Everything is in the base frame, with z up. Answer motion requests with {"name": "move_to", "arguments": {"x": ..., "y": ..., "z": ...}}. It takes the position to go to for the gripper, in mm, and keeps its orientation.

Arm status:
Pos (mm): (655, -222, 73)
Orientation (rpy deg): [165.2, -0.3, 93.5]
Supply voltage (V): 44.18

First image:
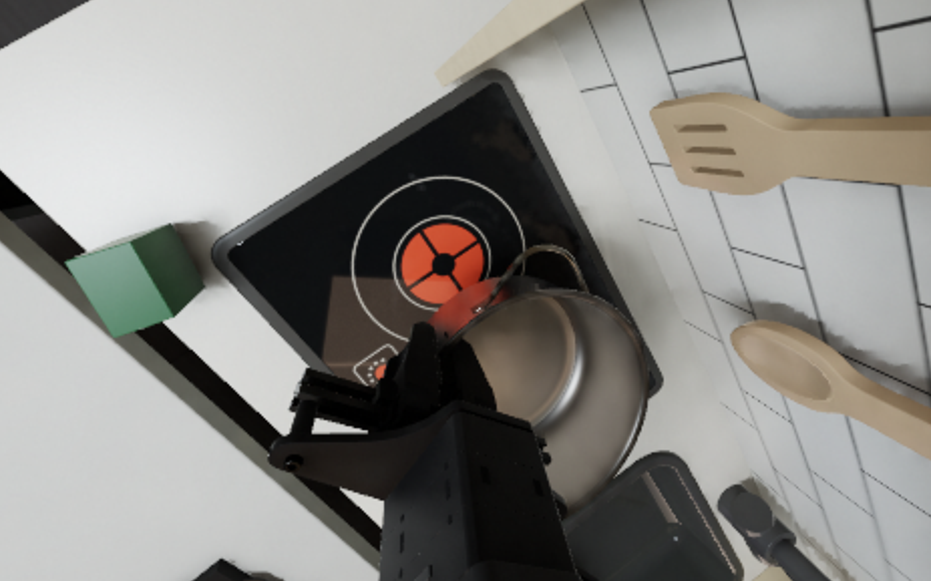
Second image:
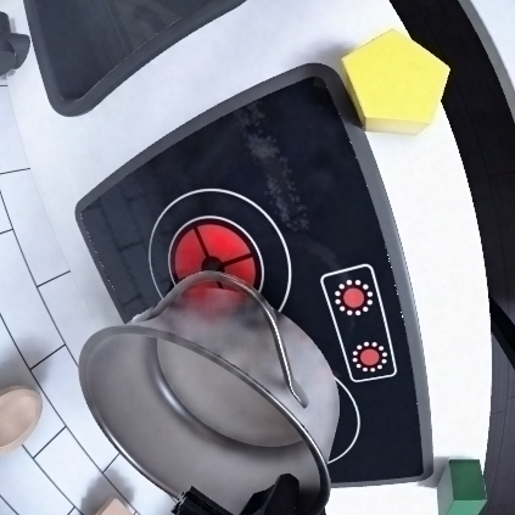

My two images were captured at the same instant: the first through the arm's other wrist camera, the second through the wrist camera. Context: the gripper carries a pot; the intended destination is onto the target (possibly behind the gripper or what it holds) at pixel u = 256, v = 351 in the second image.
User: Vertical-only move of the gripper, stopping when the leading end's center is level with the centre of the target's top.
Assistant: {"name": "move_to", "arguments": {"x": 655, "y": -222, "z": 39}}
